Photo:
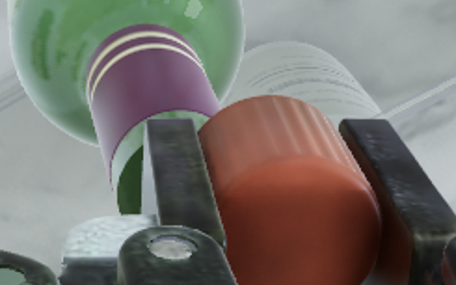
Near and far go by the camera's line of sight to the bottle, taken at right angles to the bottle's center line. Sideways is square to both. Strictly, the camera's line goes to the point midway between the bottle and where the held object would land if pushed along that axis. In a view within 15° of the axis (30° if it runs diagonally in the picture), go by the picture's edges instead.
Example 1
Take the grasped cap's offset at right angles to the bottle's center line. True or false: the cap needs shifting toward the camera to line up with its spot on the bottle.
False

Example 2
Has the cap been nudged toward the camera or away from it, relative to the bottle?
Toward it

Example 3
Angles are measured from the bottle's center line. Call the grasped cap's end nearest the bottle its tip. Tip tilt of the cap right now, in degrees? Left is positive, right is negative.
-3°

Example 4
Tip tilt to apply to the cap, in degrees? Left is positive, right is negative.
+3°

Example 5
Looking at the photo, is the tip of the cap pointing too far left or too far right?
It's pointing too far right.

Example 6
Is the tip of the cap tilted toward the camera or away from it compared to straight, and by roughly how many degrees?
Away from the camera, 2°

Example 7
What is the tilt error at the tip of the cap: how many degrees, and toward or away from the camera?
2° away from the camera

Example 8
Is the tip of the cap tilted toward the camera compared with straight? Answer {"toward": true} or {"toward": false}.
{"toward": false}

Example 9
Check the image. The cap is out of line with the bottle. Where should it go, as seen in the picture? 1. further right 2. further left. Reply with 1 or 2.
2

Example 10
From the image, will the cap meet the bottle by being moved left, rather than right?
Yes

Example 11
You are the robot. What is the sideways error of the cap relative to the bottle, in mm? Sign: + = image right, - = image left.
+12.4 mm
